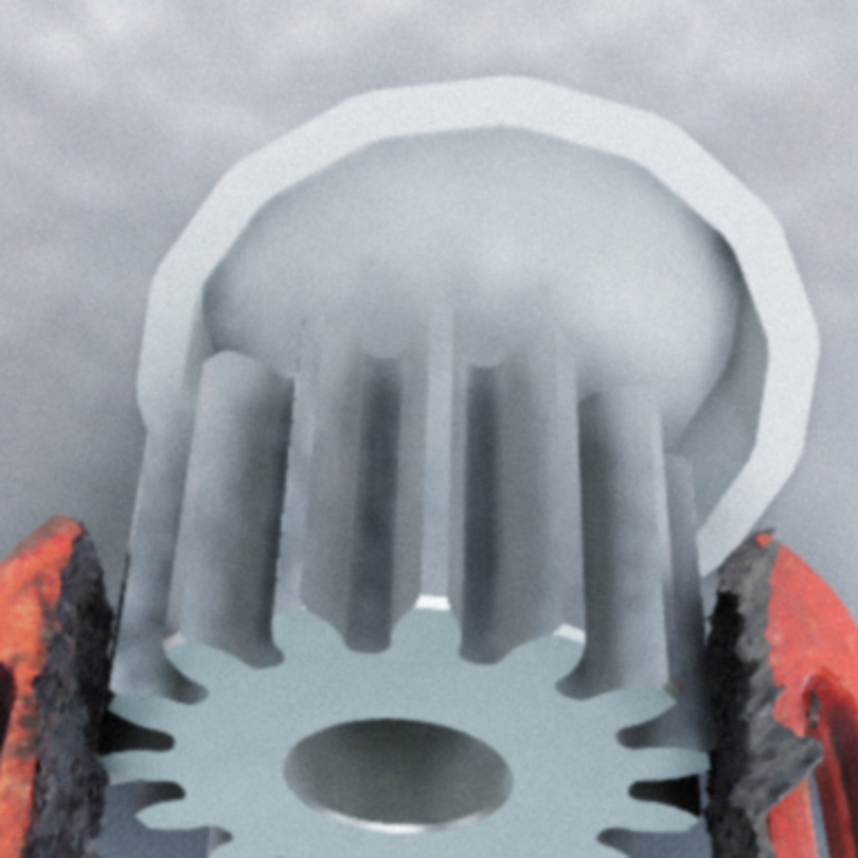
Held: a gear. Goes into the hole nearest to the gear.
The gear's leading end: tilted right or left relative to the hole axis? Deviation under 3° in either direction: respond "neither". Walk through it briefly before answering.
Leading end at (409, 495)
20 mm back along its center line: (399, 713)
If it were straight, that would be at (403, 661)
The difference has a component of 3.8 px left
At about 14.38 px/mm, that's 3.8 / 14.38 = 0.3 mm
Its back end leans asin(0.3 / 20) = 1° that way, so its leading end points right
So: neither

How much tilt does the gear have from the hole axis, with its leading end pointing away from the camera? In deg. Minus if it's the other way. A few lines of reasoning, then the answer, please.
If it were straight, the gear would be seen about 35° from end-on
It's seen about 51° from end-on
Its back end leans 51 - 35 = 16° away from the camera, so its leading end points towards the camera
So: -16

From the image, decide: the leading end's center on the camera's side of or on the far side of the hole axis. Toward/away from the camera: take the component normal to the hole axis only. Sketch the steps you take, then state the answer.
Leading end at (409, 495), hole at (467, 397)
Gap along the axis ≈ 12.4 mm
Pushed straight in, it lands at (412, 411)
Its miss has a component of 13.4 px away from the camera
Scale that way ≈ 10.13 px/mm
Offset = 13.4 / 10.13 = 1.3 mm
So: far side

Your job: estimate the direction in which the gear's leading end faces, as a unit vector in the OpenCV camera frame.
[0.11, -0.78, 0.61]

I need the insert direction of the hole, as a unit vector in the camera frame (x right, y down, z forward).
[0.12, -0.58, 0.81]
